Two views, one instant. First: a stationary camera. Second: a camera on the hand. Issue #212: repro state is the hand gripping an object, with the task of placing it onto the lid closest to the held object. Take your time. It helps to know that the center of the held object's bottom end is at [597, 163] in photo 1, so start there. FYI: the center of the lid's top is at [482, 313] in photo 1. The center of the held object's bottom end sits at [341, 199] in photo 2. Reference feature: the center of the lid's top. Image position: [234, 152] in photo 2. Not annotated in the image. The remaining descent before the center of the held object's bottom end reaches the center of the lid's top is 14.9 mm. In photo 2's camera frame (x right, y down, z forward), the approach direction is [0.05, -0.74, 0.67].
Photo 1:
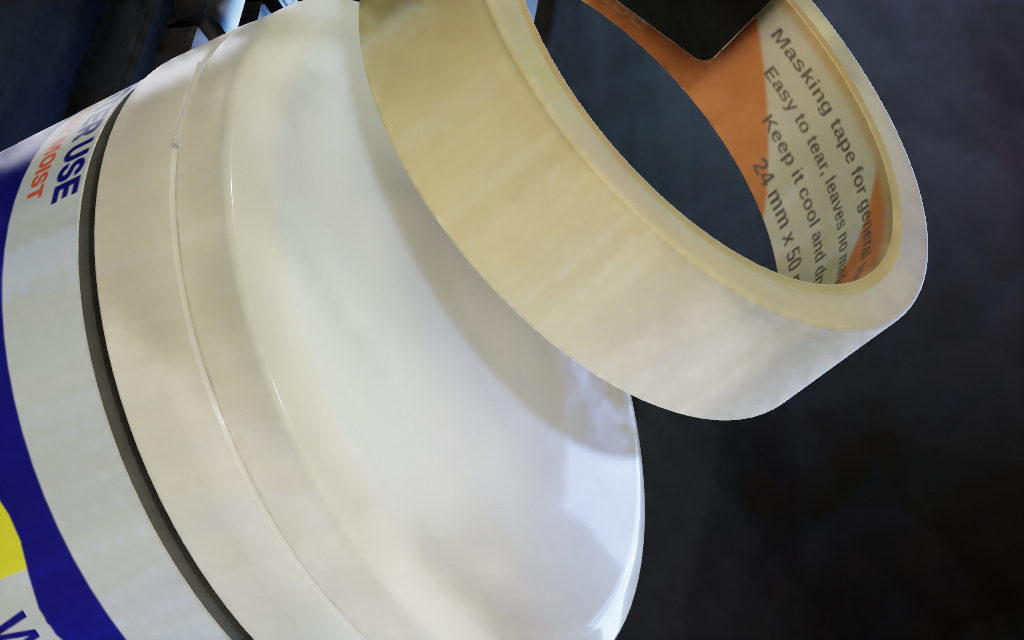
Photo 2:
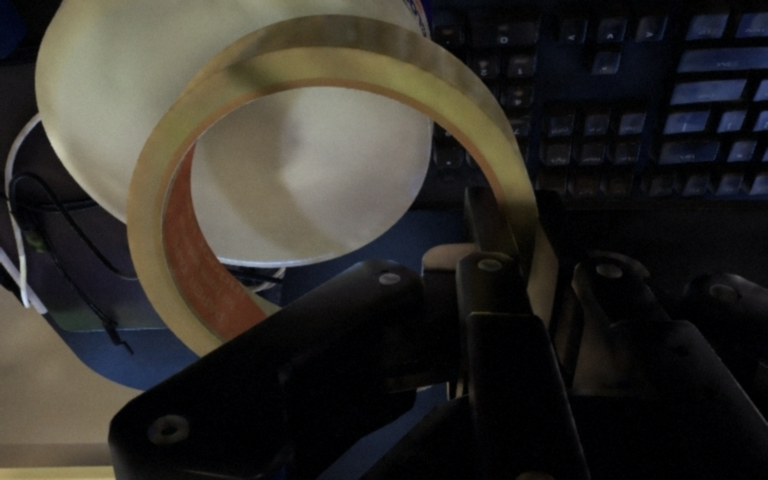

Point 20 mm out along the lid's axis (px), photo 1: [596, 265]
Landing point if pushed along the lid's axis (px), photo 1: [516, 198]
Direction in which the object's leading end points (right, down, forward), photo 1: [-0.64, 0.54, 0.55]
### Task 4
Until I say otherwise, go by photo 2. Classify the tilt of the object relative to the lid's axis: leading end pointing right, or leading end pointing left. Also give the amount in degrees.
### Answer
3° right
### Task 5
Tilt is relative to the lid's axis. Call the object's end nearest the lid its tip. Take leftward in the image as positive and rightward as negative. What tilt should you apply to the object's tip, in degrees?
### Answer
3°
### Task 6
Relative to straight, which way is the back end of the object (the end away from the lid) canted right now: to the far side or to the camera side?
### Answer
Camera side
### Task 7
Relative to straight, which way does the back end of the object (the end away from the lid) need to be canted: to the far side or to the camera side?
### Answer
Far side
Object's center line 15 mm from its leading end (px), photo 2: [336, 229]
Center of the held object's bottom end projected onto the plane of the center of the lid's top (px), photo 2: [346, 161]
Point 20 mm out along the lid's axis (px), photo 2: [219, 205]
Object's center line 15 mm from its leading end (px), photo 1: [662, 106]
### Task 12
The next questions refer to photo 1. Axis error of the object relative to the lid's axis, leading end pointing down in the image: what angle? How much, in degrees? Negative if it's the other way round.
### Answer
15
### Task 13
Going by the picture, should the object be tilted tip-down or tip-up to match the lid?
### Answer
tip-up
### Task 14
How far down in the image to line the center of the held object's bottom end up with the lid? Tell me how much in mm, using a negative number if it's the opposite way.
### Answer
14.0
